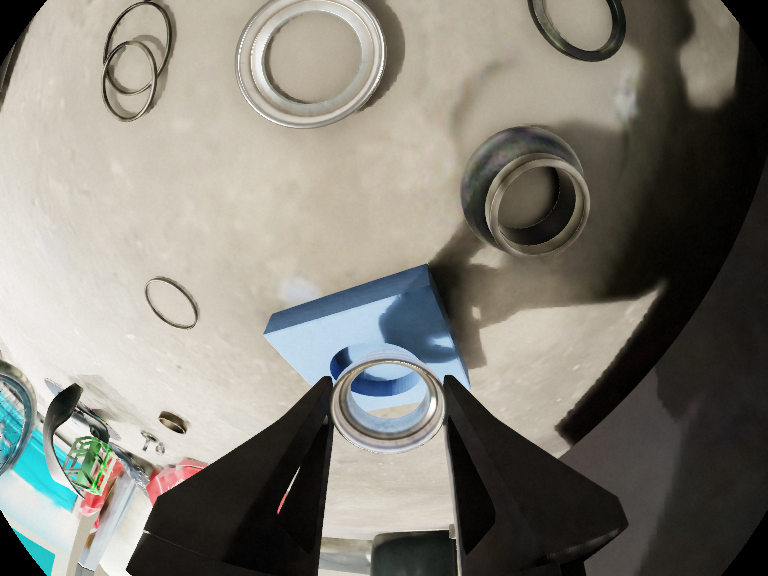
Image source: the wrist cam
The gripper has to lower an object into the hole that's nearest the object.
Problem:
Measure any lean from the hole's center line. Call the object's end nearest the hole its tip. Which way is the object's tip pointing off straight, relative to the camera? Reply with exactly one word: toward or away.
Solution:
away
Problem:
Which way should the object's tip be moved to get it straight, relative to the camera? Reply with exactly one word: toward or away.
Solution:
toward
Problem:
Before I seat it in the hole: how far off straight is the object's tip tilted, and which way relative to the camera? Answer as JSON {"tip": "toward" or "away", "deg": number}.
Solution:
{"tip": "away", "deg": 27}
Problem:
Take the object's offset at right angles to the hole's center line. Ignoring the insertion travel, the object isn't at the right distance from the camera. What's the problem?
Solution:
It's too close to the camera.
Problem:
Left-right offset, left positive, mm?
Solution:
-6 mm
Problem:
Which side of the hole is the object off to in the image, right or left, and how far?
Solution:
Right, 6 mm
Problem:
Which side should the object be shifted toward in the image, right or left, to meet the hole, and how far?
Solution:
Left, 6 mm
